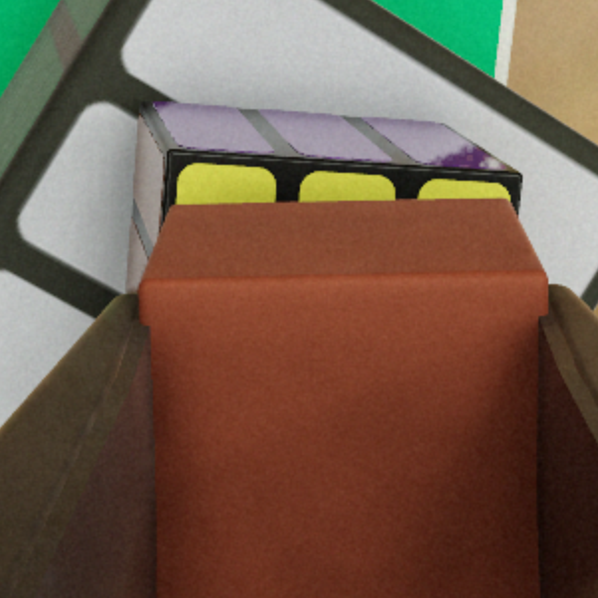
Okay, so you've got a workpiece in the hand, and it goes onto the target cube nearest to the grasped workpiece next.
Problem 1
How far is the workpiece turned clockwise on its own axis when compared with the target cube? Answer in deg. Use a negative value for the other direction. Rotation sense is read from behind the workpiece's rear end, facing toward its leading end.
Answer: -7

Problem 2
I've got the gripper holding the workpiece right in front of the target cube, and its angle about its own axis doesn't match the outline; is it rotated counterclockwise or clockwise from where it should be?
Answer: It's rotated 7° counterclockwise from where it should be.

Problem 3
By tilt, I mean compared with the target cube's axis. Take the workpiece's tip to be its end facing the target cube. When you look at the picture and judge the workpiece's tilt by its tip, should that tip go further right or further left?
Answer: The tip should go further left.

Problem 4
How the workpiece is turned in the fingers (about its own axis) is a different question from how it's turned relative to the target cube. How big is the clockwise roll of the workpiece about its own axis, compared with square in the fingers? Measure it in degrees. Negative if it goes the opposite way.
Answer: 0
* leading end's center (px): (344, 363)
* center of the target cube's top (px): (334, 337)
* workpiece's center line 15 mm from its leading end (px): (346, 422)
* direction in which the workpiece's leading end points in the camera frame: [-0.09, -0.21, 0.97]
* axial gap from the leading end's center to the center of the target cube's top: 7.0 mm
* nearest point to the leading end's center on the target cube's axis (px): (349, 360)
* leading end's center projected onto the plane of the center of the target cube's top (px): (328, 340)
